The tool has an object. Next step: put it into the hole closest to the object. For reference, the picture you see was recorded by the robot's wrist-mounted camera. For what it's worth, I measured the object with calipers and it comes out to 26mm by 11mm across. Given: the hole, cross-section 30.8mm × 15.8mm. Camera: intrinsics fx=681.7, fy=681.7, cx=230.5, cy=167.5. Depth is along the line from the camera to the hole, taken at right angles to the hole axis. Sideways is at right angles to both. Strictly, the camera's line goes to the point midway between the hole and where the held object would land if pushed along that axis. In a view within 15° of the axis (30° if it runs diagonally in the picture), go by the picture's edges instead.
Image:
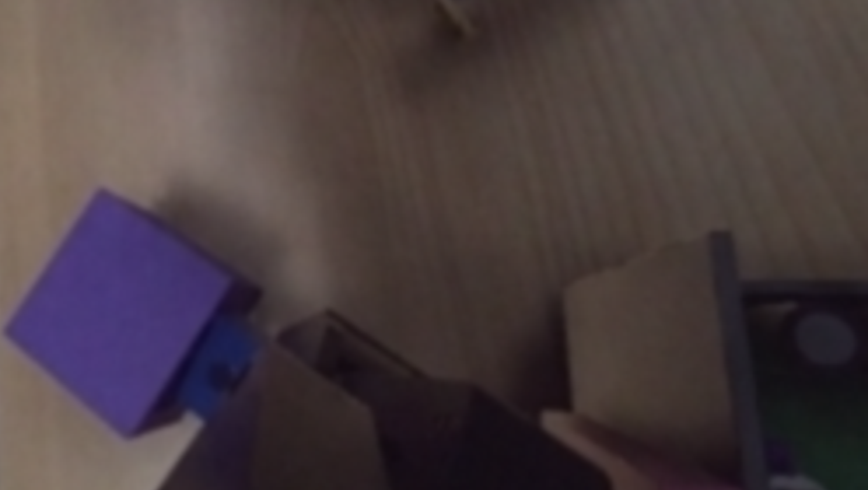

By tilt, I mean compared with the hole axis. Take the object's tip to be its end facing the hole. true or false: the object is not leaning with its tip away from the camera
false
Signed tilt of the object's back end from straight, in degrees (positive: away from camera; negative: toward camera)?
-14°
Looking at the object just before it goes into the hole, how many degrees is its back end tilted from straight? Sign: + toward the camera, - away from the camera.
+14°
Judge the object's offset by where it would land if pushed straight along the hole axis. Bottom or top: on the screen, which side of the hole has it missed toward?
top
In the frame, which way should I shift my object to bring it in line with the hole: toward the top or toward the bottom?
bottom
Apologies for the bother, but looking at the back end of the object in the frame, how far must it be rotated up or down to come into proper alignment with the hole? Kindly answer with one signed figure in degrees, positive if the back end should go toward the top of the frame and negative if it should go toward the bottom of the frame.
+4°
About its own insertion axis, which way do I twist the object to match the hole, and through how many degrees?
Clockwise, through 14 degrees.
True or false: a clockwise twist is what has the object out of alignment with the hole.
False
